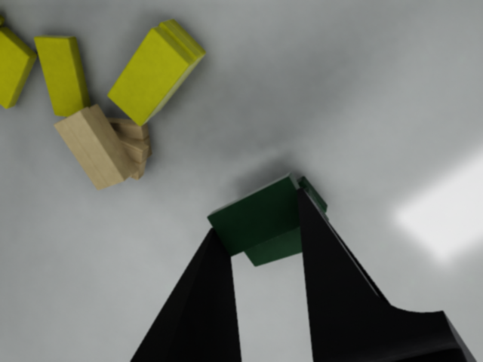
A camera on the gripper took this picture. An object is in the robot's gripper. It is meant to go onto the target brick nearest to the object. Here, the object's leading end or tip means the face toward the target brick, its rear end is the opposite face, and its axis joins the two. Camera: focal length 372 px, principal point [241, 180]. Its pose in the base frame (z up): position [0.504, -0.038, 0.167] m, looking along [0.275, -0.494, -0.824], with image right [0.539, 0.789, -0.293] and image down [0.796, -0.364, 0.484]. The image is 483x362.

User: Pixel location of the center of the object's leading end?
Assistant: [261, 213]
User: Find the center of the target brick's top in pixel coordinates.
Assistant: [278, 240]
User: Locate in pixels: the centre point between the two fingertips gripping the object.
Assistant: [260, 213]
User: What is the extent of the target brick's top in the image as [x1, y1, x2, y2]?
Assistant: [231, 208, 329, 268]
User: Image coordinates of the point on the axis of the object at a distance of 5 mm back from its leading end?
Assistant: [258, 217]
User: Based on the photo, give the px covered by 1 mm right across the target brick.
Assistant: 2.1
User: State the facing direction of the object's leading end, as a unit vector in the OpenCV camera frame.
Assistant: [0.29, -0.29, 0.91]
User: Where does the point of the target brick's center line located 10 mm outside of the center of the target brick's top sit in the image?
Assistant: [273, 254]
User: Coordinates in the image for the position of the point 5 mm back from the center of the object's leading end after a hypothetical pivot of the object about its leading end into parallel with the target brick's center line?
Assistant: [258, 219]
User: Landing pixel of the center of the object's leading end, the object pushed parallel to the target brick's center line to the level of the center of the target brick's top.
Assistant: [265, 205]
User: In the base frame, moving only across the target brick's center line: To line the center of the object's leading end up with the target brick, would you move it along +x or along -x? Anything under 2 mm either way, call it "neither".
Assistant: +x
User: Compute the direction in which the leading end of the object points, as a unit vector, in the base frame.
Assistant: [0.18, -0.12, -0.98]
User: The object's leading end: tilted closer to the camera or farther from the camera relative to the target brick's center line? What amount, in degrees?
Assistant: 12.0 degrees farther
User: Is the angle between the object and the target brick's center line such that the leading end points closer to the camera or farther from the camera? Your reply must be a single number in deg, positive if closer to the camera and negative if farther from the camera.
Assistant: -12.0
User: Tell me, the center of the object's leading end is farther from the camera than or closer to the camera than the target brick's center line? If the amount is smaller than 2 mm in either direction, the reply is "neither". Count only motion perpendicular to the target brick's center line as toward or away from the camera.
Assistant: Closer
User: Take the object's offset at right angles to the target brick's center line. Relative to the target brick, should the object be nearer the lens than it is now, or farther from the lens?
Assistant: Farther
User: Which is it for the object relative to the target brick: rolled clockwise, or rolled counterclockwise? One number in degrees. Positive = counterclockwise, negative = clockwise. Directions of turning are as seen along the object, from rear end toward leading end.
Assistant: 1.1
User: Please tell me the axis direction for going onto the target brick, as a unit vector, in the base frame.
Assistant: [0.00, 0.00, -1.00]
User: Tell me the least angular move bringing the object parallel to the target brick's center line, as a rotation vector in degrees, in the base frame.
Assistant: [7, 10, 0]
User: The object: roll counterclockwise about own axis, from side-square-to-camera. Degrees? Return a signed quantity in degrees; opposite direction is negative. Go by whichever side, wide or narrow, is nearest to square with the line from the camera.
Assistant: -28.7
